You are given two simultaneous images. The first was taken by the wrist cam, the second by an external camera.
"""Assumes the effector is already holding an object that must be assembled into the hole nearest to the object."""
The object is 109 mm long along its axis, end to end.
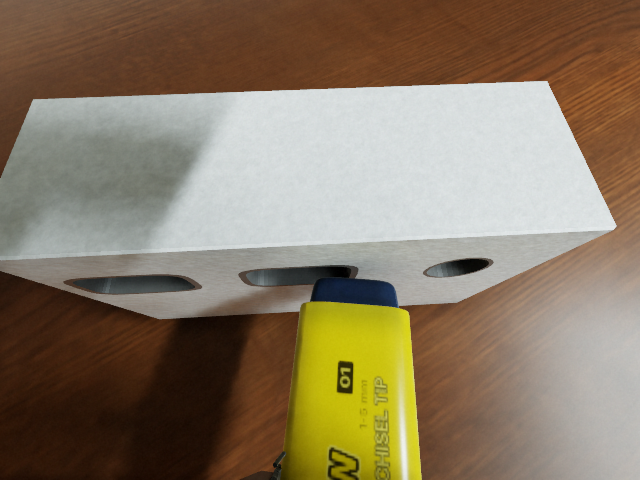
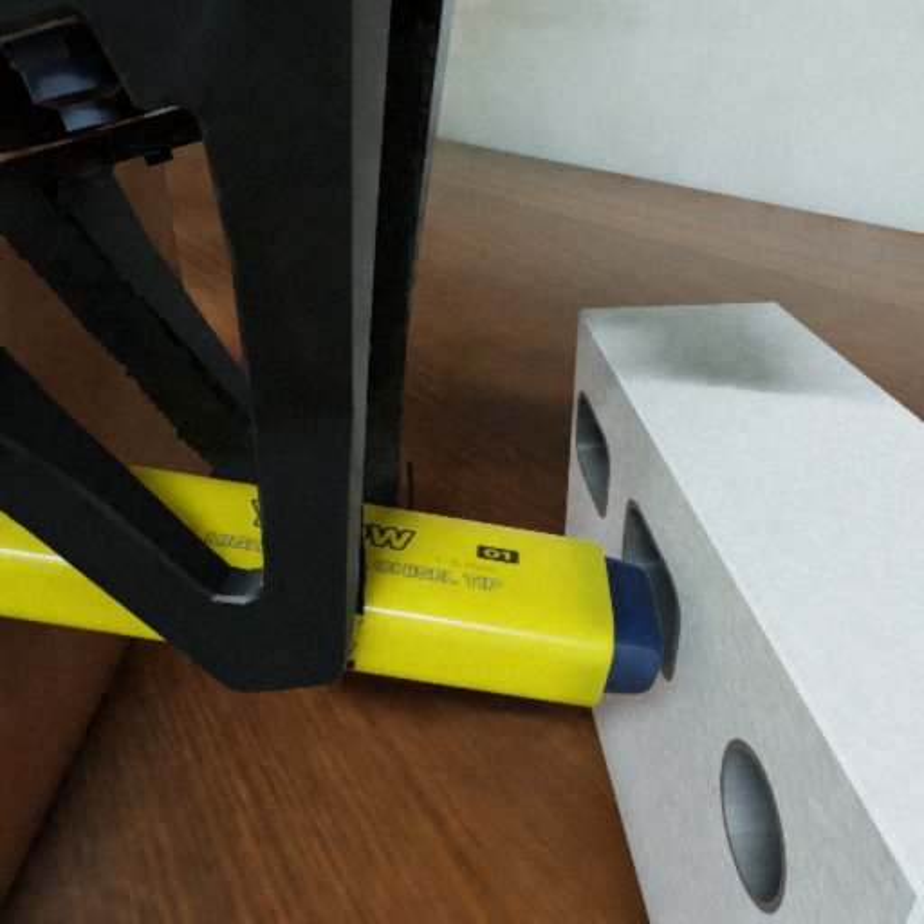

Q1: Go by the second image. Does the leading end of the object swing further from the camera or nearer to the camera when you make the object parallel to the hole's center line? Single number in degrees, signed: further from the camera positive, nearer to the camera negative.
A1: 0
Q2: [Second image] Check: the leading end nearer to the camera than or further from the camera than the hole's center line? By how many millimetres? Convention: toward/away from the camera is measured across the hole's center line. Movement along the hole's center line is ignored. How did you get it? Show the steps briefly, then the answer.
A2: The second image: leading end at [650, 628], hole at [647, 583]
The first image: leading end at [353, 284], hole at [299, 276]
Let g be the gap along the axis, d the offset away from the second image's camera, and s the offset downward in the second image
s ≈ 6.1 mm
In the second image it looks 0.1 mm out along the axis: 0.96 g + 0.26 d - 0.01 s = 0.1
In the first image it looks 12.8 mm across the axis (right is positive): -0.73 d + 0.68 s = 12.8
Solving: g = 3.4 mm, d = -11.9 mm
Answer: 11.9 mm nearer
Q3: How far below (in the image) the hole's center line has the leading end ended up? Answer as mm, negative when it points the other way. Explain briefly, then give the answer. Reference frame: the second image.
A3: Leading end at [650, 628], hole at [647, 583]
Gap along the axis ≈ 3.4 mm
Pushed straight in, it lands at [676, 626]
Its miss has a component of 44.4 px toward the bottom of the picture
Scale that way ≈ 7.32 px/mm
Offset = 44.4 / 7.32 = 6.1 mm
Answer: 6.1
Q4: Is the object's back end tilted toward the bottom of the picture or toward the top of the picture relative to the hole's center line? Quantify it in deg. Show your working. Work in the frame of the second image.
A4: Leading end at [650, 628]
50 mm back along its center line: [272, 568]
If it were straight, that would be at [264, 649]
The difference has a component of 81.5 px toward the top of the picture
At about 7.86 px/mm, that's 81.5 / 7.86 = 10.4 mm
Its back end leans asin(10.4 / 50) = 12° that way, so its leading end points toward the bottom of the picture
Answer: 12° up
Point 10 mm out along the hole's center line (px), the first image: [300, 317]
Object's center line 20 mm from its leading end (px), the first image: [351, 374]
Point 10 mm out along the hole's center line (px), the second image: [580, 587]
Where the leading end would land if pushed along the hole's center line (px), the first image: [352, 270]
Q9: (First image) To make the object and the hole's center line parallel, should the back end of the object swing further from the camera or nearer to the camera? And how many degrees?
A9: 9° further
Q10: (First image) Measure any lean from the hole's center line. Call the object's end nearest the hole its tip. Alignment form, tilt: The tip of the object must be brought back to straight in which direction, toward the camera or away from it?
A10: The tip must be brought back 9° toward the camera.
